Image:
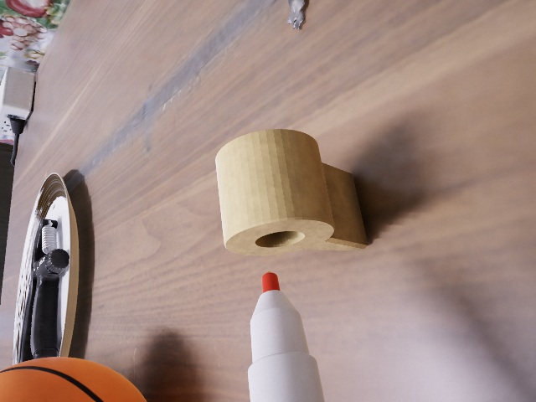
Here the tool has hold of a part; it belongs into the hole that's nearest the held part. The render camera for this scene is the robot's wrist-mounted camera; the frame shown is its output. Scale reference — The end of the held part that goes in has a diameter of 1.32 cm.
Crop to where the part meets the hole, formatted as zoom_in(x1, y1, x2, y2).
zoom_in(100, 140, 360, 400)
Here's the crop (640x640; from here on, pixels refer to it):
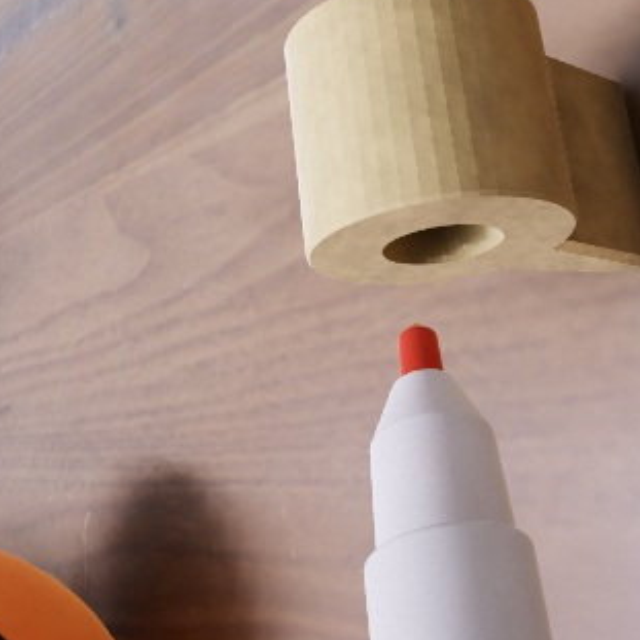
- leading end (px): (415, 322)
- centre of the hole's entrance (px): (442, 245)
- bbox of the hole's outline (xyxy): [382, 224, 503, 264]
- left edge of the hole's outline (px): (382, 254)
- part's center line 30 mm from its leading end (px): (453, 588)
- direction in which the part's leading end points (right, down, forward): [-0.12, -0.73, 0.67]
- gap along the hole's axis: 9.6 mm
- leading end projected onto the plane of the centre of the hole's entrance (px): (403, 241)
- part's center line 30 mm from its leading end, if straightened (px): (454, 609)
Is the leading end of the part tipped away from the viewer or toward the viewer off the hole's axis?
away
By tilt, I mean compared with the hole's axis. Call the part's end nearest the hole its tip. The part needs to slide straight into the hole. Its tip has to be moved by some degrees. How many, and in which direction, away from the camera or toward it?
20 degrees, toward the camera.
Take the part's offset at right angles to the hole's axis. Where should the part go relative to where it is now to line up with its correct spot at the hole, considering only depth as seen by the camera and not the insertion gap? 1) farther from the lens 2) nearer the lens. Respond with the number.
1
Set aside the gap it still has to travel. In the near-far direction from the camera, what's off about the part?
It's too near the camera.
